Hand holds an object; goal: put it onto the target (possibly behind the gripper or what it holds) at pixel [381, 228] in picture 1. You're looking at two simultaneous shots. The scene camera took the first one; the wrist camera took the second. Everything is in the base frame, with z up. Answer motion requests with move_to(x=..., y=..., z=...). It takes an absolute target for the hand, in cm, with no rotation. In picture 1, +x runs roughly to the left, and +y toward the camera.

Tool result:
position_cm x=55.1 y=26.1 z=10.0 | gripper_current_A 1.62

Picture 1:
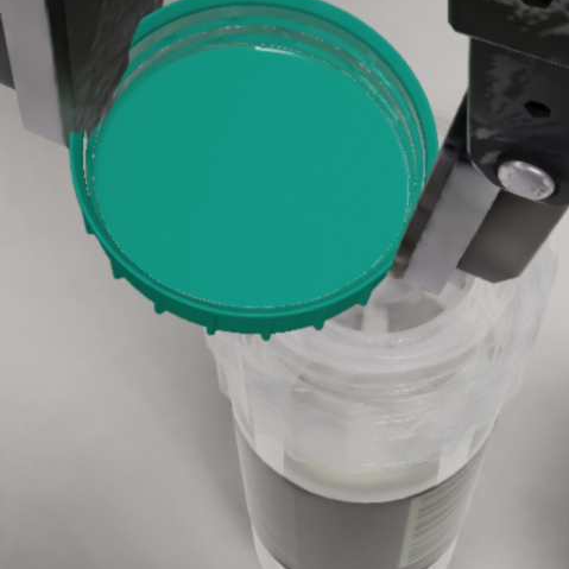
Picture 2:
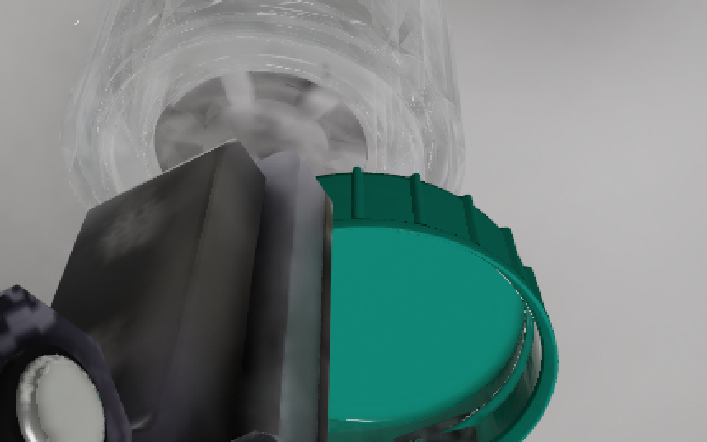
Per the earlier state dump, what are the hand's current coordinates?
x=55.1 y=26.1 z=10.0
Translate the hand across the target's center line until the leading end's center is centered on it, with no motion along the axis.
move_to(x=53.6, y=26.2, z=10.0)
